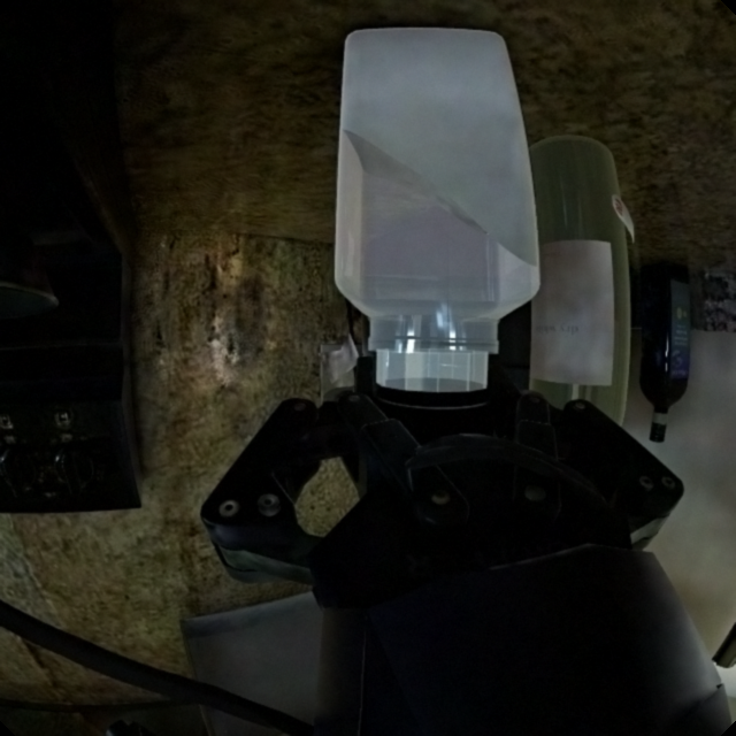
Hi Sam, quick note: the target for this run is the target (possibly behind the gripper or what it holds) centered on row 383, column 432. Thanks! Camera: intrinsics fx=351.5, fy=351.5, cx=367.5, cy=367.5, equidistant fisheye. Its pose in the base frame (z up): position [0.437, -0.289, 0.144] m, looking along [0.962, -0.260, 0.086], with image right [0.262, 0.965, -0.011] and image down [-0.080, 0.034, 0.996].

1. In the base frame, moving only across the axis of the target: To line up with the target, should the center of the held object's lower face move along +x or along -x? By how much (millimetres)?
Can't tell exactly from this view: somewhere between 12.0 mm -x and 2.0 mm +x. I'd look again from closer, or from another side.
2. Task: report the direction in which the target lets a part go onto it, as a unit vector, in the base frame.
[0.00, 0.00, -1.00]
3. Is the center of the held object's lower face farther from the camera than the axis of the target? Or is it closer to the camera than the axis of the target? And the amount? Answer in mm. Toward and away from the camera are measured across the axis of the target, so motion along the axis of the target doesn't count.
Can't tell exactly from this view: somewhere between 5.0 mm closer and 12.0 mm farther. A closer look or another angle would help.
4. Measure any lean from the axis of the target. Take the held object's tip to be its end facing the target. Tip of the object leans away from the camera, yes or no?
No
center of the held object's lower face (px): [433, 393]
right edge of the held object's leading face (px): [495, 395]
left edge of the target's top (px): [376, 381]
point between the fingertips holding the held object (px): [427, 371]
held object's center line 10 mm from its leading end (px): [432, 415]
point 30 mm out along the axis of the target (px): [429, 449]
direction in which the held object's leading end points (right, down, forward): [0.00, -0.99, -0.14]
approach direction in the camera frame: [0.01, -1.00, -0.09]
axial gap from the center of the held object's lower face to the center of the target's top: 4.4 mm
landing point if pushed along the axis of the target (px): [434, 383]
